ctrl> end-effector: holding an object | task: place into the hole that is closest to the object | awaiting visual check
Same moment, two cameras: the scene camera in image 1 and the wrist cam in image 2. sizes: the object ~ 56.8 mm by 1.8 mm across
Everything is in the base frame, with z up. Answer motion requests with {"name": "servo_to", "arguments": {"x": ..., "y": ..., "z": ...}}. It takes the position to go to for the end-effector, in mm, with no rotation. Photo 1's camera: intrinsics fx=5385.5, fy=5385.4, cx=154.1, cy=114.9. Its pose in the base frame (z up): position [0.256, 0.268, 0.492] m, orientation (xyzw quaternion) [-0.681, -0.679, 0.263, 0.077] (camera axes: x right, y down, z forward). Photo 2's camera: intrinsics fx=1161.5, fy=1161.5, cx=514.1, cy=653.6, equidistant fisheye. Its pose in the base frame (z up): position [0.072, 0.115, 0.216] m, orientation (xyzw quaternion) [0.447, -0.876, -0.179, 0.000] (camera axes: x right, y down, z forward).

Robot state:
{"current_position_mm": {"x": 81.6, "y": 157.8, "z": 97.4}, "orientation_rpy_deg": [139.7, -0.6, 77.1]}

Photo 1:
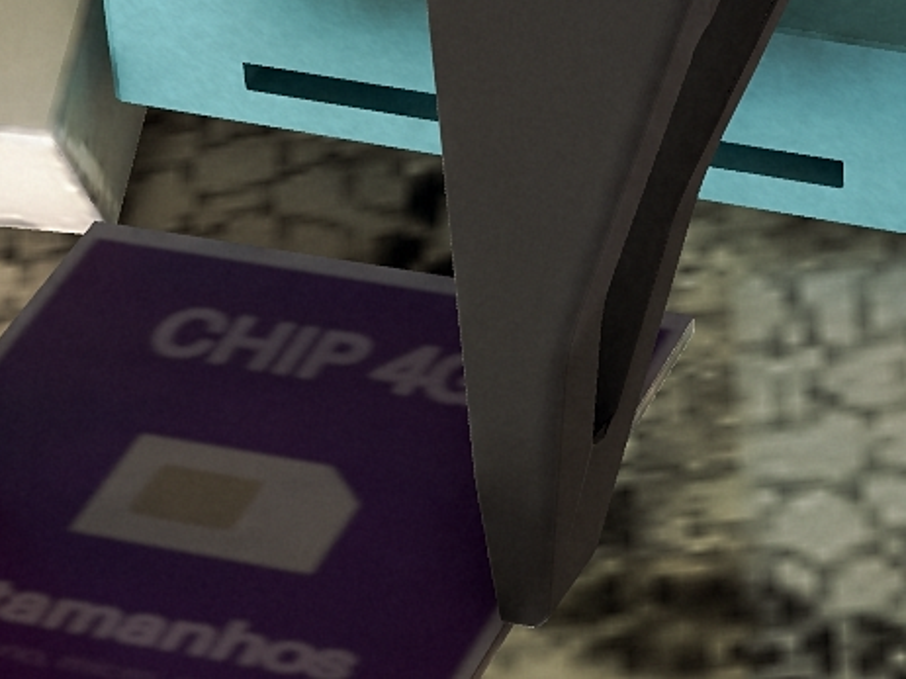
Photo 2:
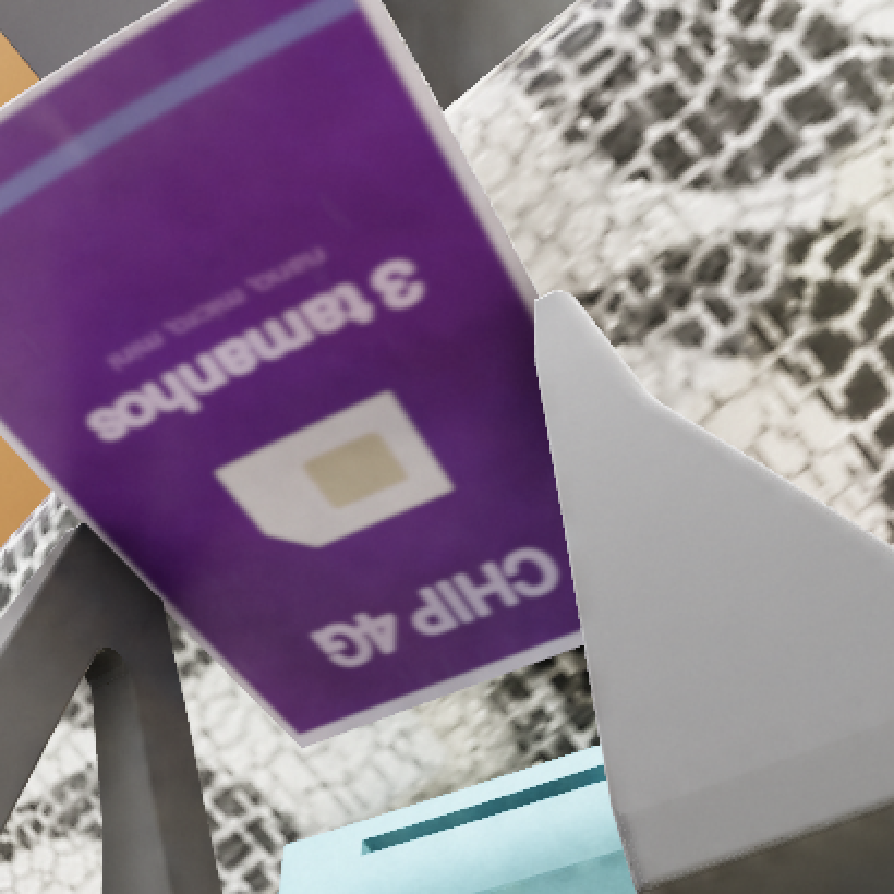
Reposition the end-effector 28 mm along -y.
{"name": "servo_to", "arguments": {"x": 81.6, "y": 129.8, "z": 97.4}}
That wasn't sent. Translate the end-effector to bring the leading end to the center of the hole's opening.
{"name": "servo_to", "arguments": {"x": 60.9, "y": 168.2, "z": 85.1}}
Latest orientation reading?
[139.7, -0.6, 77.1]
